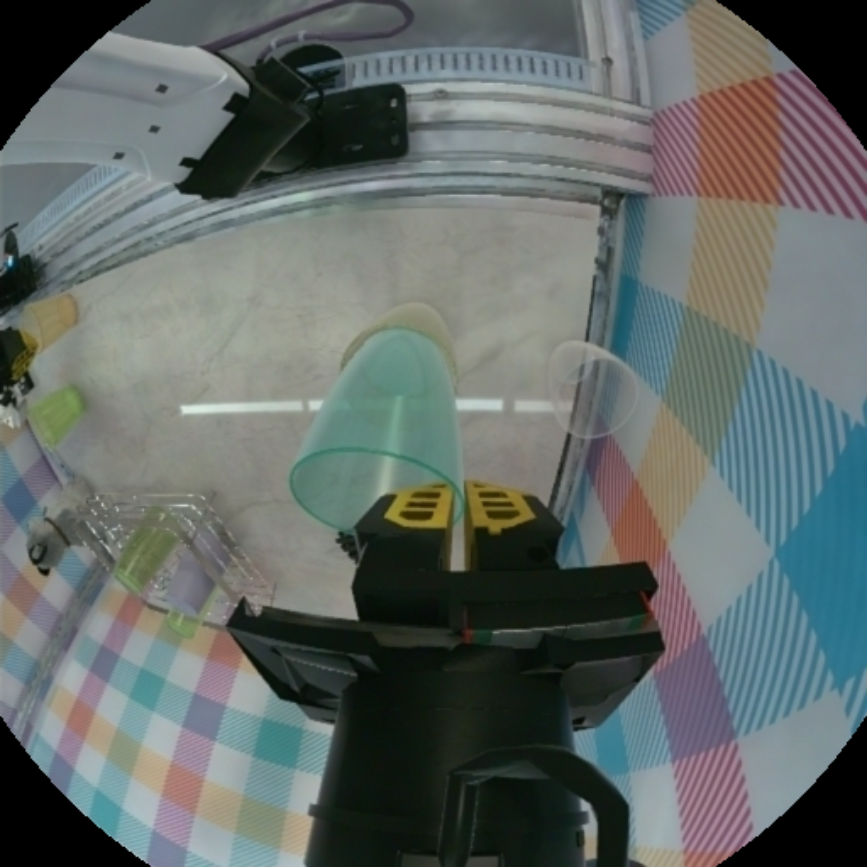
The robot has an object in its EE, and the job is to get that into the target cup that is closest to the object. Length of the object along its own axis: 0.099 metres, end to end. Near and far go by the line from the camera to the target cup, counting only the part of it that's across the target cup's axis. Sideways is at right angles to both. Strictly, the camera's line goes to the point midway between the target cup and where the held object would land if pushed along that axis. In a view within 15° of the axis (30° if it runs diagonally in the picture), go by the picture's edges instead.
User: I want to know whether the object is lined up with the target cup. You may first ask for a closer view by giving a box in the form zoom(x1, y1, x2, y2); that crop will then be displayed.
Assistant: zoom(260, 130, 650, 520)
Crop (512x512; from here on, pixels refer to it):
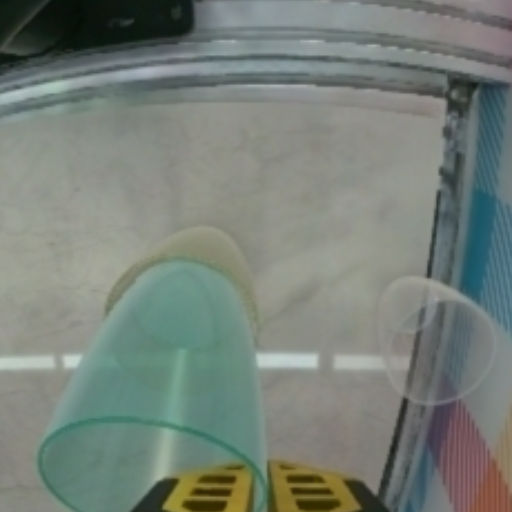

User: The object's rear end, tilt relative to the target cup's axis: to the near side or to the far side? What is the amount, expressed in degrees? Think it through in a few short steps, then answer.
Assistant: Leading end at (186, 305)
50 mm back along its center line: (170, 384)
If it were straight, that would be at (167, 355)
The difference has a component of 28.6 px to the far side
At about 2.23 px/mm, that's 28.6 / 2.23 = 12.8 mm
Its rear end leans asin(12.8 / 50) = 15° that way, so its leading end points to the near side
So: 15 deg to the far side

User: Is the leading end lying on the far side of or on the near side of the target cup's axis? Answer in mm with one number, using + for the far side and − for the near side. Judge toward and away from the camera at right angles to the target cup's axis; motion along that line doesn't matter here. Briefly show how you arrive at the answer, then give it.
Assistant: Leading end at (186, 305), target cup at (179, 330)
Gap along the axis ≈ 8.8 mm
Pushed straight in, it lands at (188, 298)
Its miss has a component of 33.3 px to the near side
Scale that way ≈ 1.85 px/mm
Offset = 33.3 / 1.85 = 18.0 mm
So: -18.0

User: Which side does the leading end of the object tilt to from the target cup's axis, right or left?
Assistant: left
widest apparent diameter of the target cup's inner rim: 150 px
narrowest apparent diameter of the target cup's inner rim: 134 px
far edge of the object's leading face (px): (171, 343)
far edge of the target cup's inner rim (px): (158, 389)
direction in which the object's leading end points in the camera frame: [0.06, -0.76, 0.65]
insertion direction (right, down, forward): [0.06, -0.55, 0.83]
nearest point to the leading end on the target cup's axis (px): (176, 338)
